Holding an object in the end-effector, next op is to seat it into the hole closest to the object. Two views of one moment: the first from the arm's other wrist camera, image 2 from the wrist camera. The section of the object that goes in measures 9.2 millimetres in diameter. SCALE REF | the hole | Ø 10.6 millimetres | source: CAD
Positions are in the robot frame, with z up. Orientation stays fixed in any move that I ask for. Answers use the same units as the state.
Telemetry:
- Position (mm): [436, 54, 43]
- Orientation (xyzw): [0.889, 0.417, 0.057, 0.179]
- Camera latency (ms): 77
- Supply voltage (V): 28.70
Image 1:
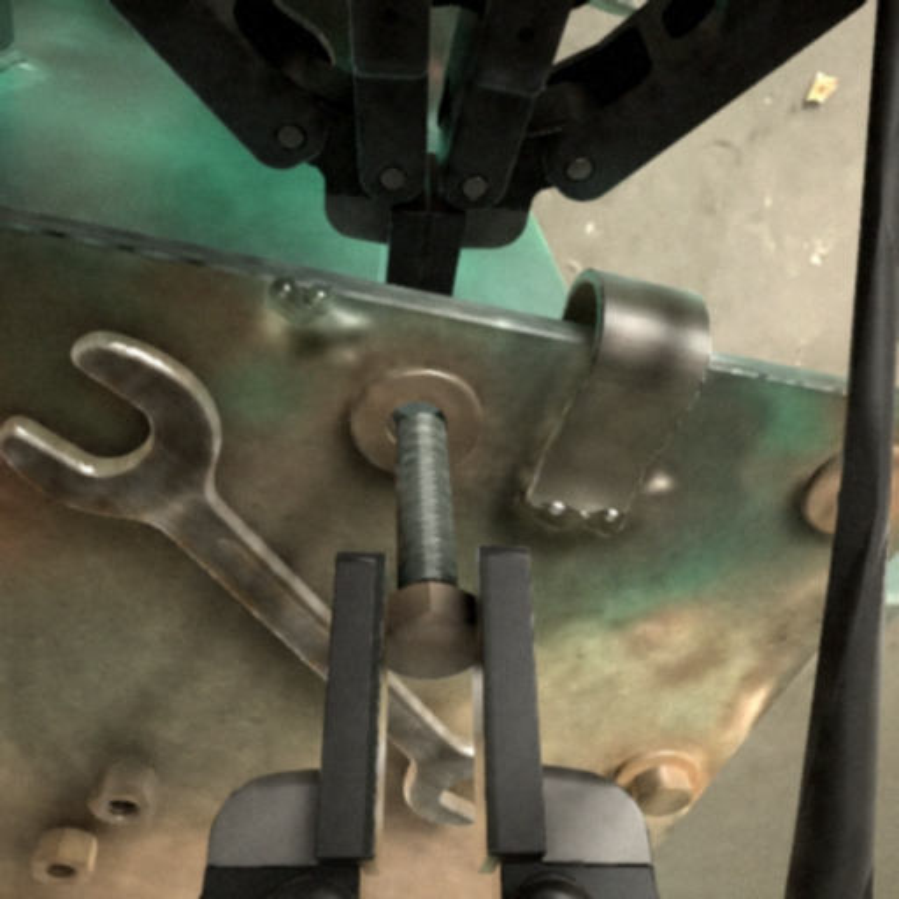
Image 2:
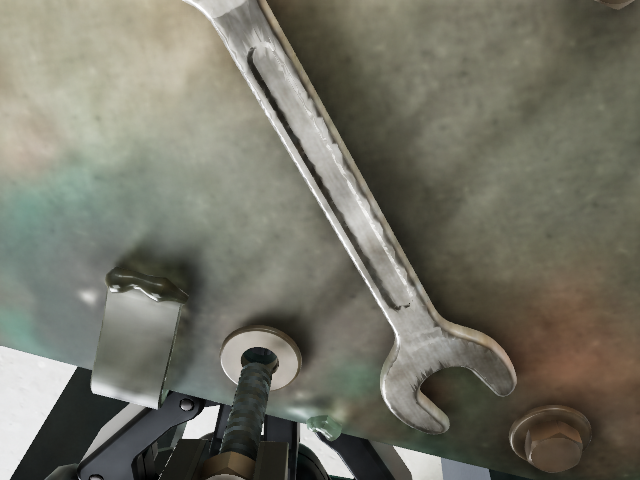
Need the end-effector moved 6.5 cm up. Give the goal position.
[436, 54, 108]
